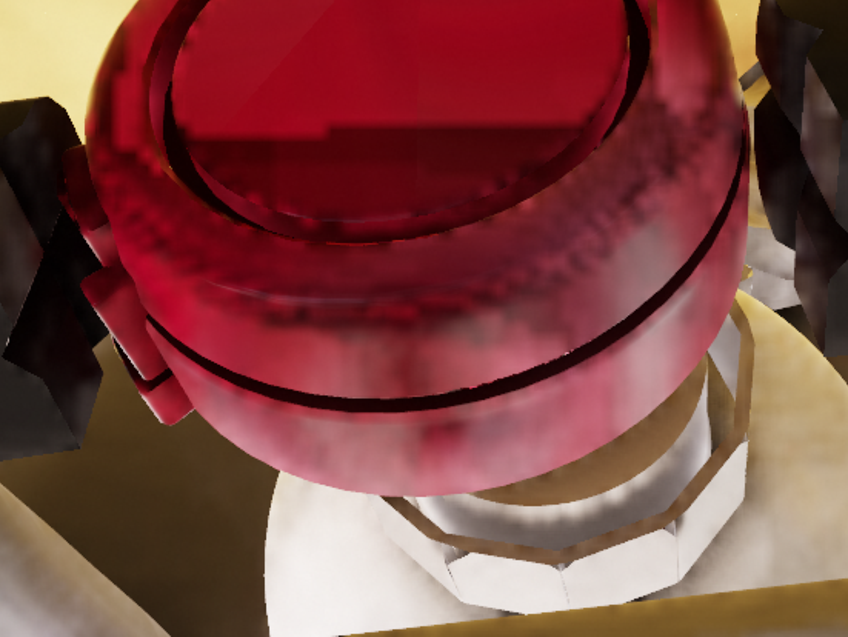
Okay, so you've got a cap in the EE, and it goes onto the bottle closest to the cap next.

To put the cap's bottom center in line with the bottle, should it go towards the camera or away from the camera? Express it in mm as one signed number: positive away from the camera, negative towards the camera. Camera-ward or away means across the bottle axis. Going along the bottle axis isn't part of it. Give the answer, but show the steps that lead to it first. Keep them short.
Bottom at (427, 226), bottle at (538, 349)
Gap along the axis ≈ 26.0 mm
Pushed straight on, it lands at (480, 401)
Its miss has a component of 35.8 px towards the camera
Scale that way ≈ 9.33 px/mm
Offset = 35.8 / 9.33 = 3.8 mm
=> 3.8
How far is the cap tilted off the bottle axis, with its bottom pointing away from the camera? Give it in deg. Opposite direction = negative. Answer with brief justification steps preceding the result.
If it were straight, the cap would be seen about 40° from end-on
It's seen about 40° from end-on
Its top leans 40 - 40 = 0°
=> 0
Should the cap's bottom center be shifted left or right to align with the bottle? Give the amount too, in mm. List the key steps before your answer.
Bottom at (427, 226), bottle at (538, 349)
Gap along the axis ≈ 26.0 mm
Pushed straight on, it lands at (480, 401)
Its miss has a component of 69.1 px left
Scale that way ≈ 10.79 px/mm
Offset = 69.1 / 10.79 = 6.4 mm
=> 6.4 mm right
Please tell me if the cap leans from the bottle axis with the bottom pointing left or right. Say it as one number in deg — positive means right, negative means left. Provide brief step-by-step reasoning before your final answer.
Bottom at (427, 226)
10 mm back along its center line: (402, 135)
If it were straight, that would be at (399, 135)
The difference has a component of 2.7 px right
At about 14.91 px/mm, that's 2.7 / 14.91 = 0.2 mm
Its top leans asin(0.2 / 10) = 1° that way, so its bottom points left
=> -1
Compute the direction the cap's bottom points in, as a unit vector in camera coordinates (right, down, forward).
[0.15, 0.64, 0.76]
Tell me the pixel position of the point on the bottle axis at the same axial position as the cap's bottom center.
(500, 168)
